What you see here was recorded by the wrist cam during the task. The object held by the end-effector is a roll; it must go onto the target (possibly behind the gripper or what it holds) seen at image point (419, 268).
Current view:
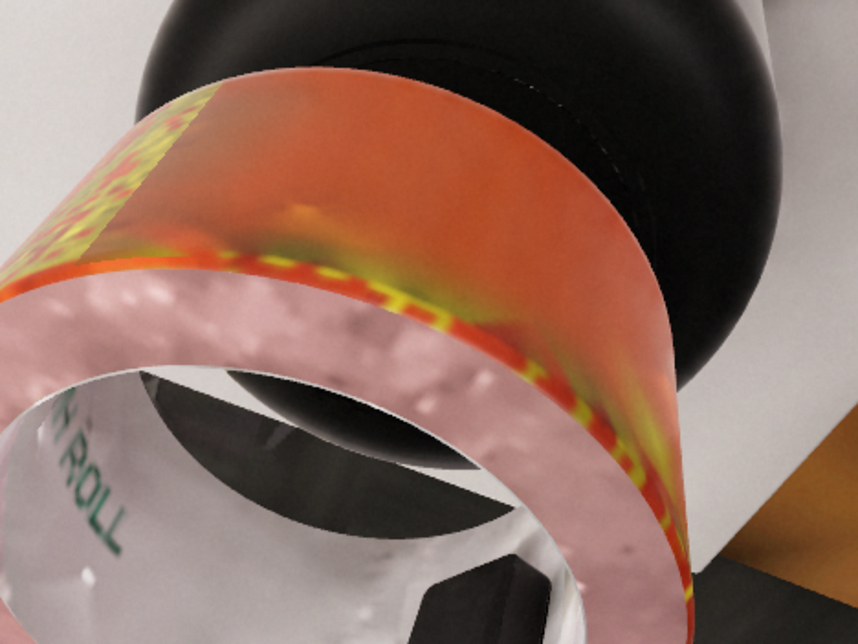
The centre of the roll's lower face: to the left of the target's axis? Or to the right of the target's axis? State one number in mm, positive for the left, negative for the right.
5.1
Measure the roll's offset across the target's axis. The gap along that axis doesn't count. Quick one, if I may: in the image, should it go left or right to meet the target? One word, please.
right
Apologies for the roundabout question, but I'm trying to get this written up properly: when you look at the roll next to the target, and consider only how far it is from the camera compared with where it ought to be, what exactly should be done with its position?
Move it closer to the camera
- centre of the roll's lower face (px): (352, 376)
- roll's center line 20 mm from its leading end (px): (324, 458)
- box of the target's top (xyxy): [193, 26, 664, 443]
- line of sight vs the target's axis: 32°
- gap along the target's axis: 23.2 mm
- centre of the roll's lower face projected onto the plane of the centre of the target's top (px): (379, 297)
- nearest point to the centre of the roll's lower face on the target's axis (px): (395, 346)
